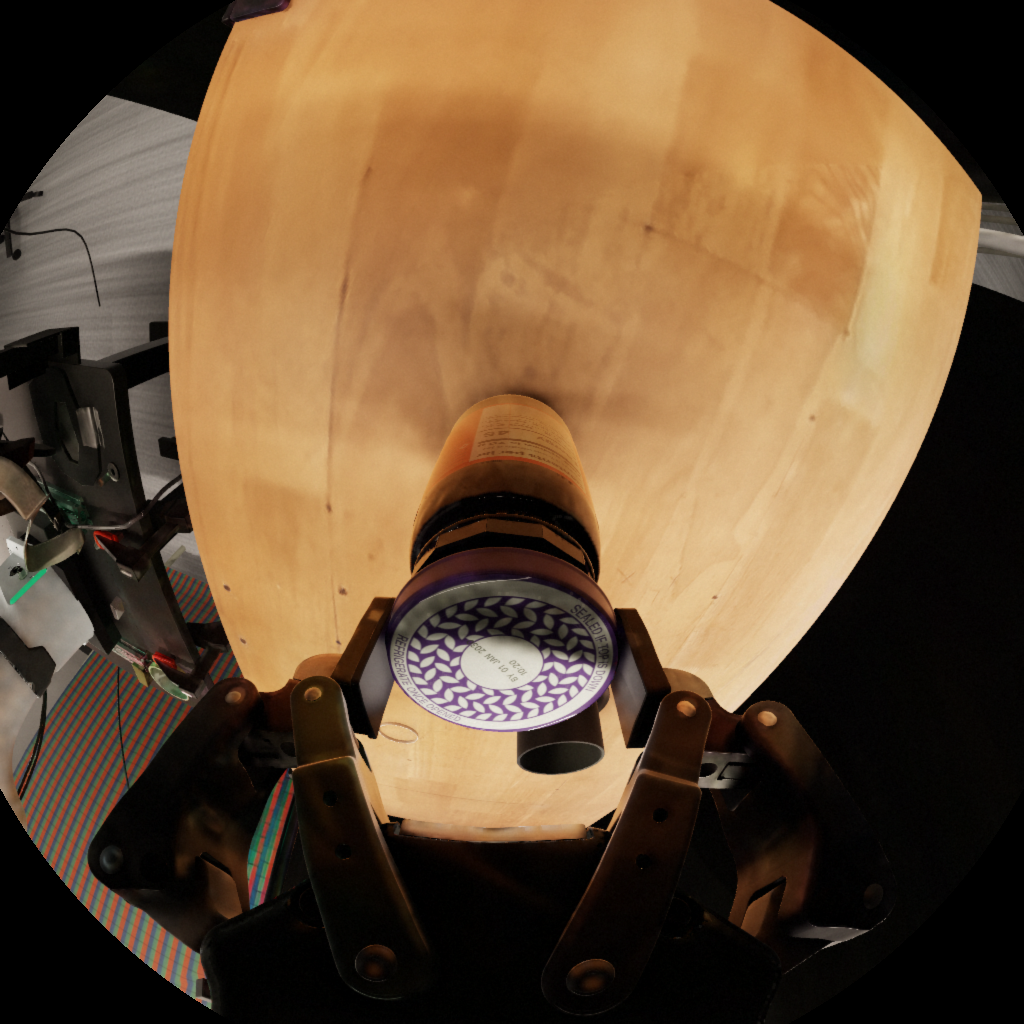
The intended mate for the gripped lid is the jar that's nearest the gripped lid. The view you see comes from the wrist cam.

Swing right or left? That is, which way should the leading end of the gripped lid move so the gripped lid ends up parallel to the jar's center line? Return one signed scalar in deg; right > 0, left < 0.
0.5
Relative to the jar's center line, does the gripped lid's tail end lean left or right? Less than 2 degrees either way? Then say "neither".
neither
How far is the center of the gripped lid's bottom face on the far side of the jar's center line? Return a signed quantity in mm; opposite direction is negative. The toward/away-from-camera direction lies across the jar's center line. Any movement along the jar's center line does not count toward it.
0.8
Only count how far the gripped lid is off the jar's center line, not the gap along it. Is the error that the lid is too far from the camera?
Yes
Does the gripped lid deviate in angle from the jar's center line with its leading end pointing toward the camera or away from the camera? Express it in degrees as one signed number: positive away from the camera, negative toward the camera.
5.7
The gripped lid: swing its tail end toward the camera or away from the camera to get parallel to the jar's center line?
Away
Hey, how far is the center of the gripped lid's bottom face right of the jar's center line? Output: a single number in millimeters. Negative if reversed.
0.5
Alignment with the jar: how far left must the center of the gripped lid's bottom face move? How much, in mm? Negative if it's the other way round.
0.5
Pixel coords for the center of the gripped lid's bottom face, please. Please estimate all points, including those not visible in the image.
x=502, y=643
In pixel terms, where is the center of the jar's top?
x=502, y=610
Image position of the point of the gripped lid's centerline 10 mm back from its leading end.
x=501, y=668
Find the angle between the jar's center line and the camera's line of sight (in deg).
45.2
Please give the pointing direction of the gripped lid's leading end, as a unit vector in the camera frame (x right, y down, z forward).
[0.01, -0.43, 0.90]
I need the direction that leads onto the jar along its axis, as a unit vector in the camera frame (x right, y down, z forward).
[0.02, -0.52, 0.86]
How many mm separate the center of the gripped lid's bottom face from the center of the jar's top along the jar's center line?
13.2 mm
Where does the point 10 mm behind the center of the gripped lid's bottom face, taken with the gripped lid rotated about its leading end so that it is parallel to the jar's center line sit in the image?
x=501, y=671
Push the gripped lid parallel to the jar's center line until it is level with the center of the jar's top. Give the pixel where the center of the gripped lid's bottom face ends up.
x=504, y=612
